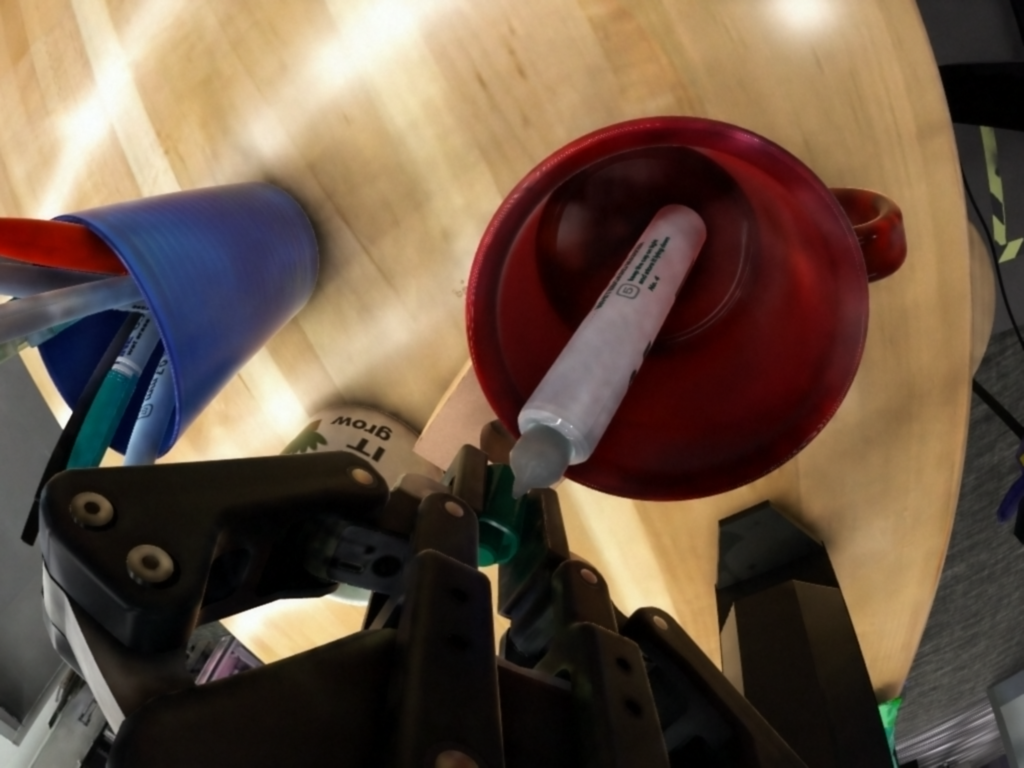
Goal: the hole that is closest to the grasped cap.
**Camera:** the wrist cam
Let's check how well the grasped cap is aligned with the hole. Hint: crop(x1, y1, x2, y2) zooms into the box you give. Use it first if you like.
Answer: crop(400, 320, 680, 600)
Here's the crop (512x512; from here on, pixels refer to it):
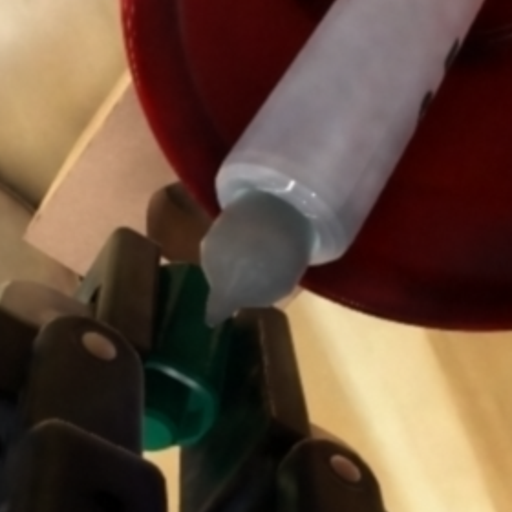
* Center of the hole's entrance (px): (204, 228)
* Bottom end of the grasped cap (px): (185, 299)
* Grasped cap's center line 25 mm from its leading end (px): (148, 419)
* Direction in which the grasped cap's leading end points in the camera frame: [0.18, -0.49, 0.85]
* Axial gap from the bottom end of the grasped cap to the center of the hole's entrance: 29.0 mm
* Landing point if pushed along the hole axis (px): (215, 196)
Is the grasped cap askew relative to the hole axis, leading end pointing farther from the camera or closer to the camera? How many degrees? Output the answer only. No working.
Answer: Closer, 1°
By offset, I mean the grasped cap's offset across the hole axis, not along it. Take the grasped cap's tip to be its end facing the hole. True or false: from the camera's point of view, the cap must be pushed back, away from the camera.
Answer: True
